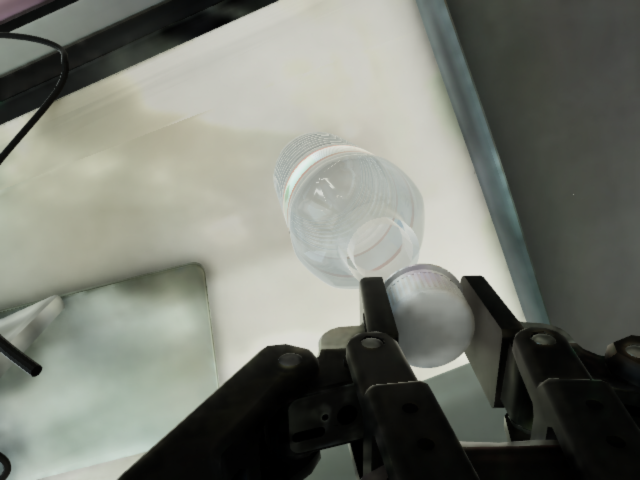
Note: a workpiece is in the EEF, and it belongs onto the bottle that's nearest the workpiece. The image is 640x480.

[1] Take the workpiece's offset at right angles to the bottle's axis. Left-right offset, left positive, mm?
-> -3.1 mm
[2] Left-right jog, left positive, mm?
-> 3.1 mm
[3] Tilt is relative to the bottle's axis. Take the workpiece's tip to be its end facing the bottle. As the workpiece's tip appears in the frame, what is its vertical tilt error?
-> Tip tilted up
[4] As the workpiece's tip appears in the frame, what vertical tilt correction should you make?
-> Tip tilted down
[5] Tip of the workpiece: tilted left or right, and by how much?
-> Right by 7°
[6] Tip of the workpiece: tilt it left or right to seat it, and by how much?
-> Left by 7°
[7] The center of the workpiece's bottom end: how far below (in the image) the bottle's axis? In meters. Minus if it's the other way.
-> 0.0064
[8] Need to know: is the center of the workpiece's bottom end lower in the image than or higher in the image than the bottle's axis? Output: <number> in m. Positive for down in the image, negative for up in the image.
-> 0.0064
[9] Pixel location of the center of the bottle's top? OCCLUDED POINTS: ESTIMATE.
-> (383,253)
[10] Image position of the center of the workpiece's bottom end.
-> (419,304)
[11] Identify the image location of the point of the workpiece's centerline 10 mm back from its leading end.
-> (426,319)
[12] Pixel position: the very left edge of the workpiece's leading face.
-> (375,304)
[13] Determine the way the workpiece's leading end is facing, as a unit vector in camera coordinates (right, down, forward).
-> [-0.01, -0.34, 0.94]
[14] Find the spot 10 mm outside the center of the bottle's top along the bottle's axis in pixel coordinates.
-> (390,261)
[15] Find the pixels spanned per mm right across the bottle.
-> 2.7
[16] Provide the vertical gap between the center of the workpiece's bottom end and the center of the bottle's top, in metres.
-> 0.0335
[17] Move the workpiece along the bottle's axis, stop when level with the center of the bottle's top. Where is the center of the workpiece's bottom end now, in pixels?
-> (391,269)
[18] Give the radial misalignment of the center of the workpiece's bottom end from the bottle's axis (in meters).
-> 0.0071
